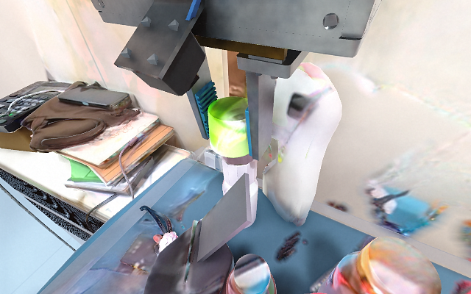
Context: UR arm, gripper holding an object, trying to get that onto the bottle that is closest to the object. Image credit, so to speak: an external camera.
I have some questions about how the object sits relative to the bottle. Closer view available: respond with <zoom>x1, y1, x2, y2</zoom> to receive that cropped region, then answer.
<zoom>170, 100, 280, 210</zoom>
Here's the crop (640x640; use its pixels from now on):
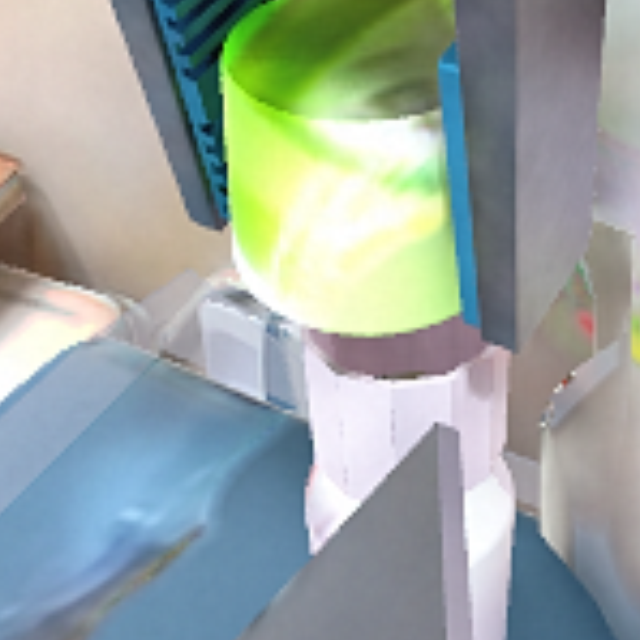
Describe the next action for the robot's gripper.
Move the object 4.4 mm right and 6.3 mm away from the camera. Then push it straight on.
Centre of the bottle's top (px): x=402, y=310
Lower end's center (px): x=371, y=243
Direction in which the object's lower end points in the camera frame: [0.03, 0.75, 0.66]
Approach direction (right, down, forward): [0.03, 0.75, 0.66]
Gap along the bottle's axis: 19.8 mm
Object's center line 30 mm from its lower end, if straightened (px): x=364, y=68
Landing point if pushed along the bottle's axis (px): x=376, y=338
